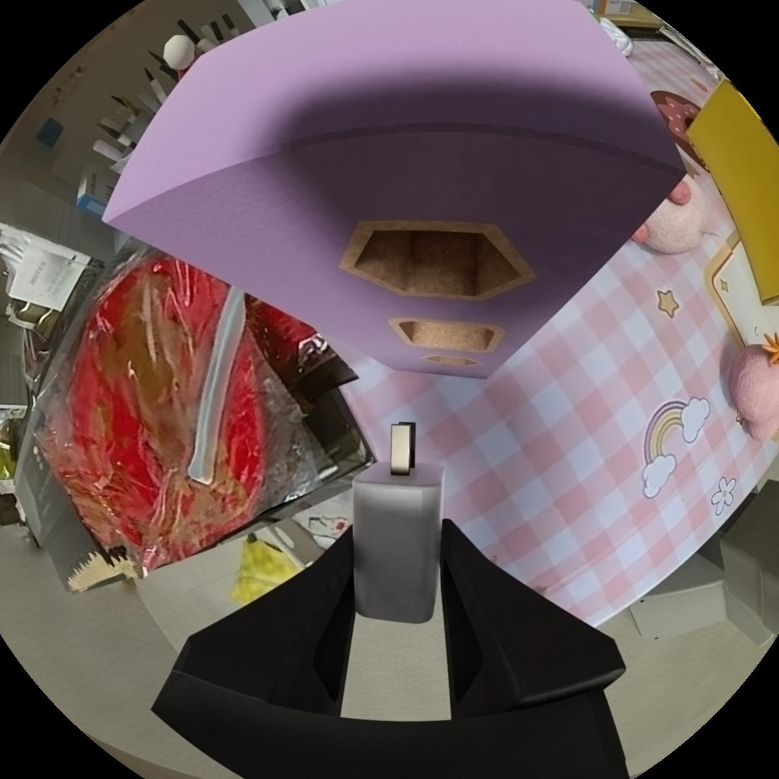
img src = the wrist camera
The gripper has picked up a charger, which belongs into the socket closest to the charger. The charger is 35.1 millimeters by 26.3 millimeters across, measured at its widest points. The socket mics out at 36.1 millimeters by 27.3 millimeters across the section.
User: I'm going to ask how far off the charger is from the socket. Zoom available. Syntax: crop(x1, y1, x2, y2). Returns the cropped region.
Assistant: crop(250, 260, 660, 670)
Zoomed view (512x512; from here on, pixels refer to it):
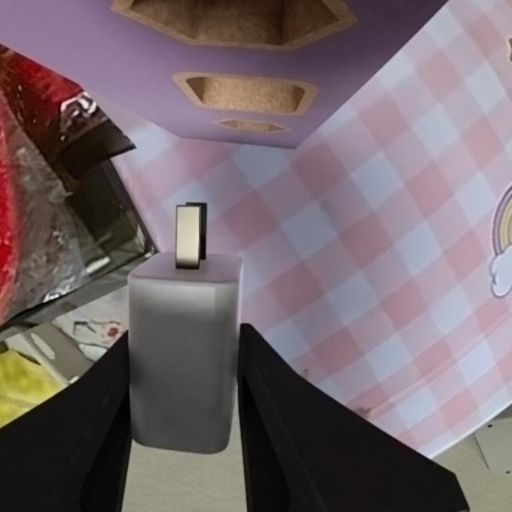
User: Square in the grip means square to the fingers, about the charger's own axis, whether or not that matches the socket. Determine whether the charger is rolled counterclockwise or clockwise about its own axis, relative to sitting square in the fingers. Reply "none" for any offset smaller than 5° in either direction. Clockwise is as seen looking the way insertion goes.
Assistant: counterclockwise
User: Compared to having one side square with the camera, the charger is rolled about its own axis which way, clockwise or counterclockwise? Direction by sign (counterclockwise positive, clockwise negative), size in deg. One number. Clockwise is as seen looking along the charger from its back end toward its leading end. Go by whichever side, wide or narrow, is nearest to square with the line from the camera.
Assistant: 9
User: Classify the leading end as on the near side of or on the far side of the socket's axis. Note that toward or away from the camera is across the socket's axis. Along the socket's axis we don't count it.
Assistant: far side
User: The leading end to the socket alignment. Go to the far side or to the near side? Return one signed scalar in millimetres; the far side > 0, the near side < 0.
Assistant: -2.3
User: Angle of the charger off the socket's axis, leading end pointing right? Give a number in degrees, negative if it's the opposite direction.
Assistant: -6
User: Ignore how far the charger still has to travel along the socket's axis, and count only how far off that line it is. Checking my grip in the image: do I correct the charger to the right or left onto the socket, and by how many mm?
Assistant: Right, 11.0 mm
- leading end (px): (192, 203)
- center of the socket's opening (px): (247, 97)
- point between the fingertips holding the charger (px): (188, 342)
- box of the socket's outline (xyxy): [181, 75, 308, 114]
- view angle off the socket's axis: 78°
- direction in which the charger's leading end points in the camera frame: [0.01, -1.00, 0.05]
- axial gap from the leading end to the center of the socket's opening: 28.5 mm
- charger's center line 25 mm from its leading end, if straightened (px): (181, 295)
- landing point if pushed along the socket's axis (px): (204, 94)
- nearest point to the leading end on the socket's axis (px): (235, 209)
